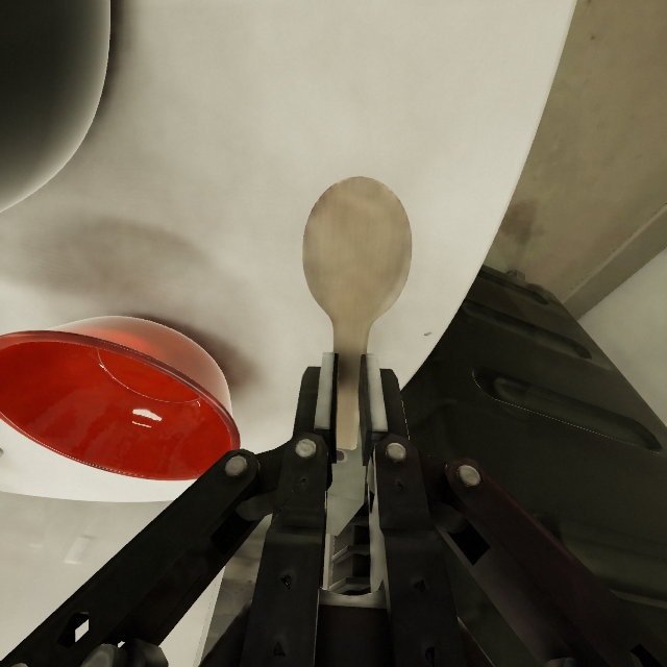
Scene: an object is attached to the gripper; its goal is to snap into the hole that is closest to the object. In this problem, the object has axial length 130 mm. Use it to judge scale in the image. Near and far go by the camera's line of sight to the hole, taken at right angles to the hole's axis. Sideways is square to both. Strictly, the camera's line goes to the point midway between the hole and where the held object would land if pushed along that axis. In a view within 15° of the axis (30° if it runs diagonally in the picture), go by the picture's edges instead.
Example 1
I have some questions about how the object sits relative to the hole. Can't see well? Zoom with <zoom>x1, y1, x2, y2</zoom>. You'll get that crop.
<zoom>290, 370, 430, 510</zoom>
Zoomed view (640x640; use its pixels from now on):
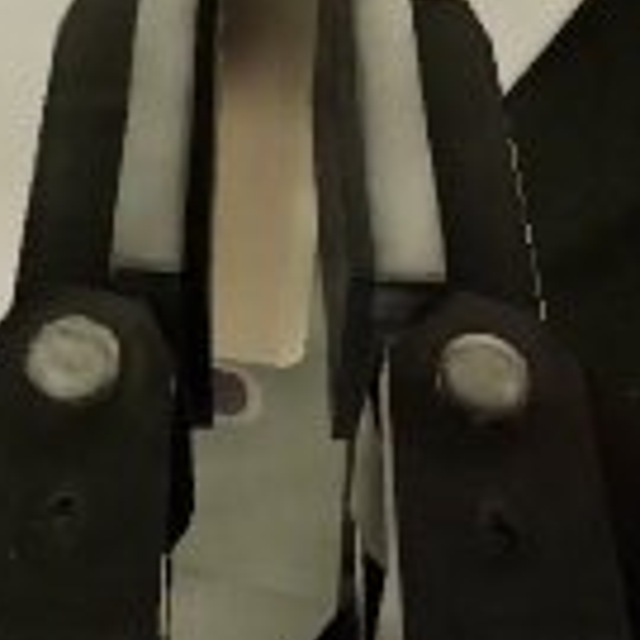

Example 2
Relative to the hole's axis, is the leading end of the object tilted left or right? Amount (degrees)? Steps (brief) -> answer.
Leading end at (243, 347)
50 mm back along its center line: (261, 58)
If it were straight, that would be at (384, 79)
The difference has a component of 118.5 px left
At about 10.81 px/mm, that's 118.5 / 10.81 = 11.0 mm
Its tail end leans asin(11.0 / 50) = 13° that way, so its leading end points right
Final answer: right, 13°

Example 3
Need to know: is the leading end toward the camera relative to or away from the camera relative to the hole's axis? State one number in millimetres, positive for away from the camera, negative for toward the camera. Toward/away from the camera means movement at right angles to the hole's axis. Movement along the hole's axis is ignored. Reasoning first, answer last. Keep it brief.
Leading end at (243, 347), hole at (193, 384)
Gap along the axis ≈ 18.5 mm
Pushed straight in, it lands at (204, 422)
Its miss has a component of 26.4 px toward the camera
Scale that way ≈ 7.31 px/mm
Offset = 26.4 / 7.31 = 3.6 mm
Final answer: -3.6

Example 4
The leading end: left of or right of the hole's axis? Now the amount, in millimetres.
right, 3.4 mm
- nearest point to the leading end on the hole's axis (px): (230, 308)
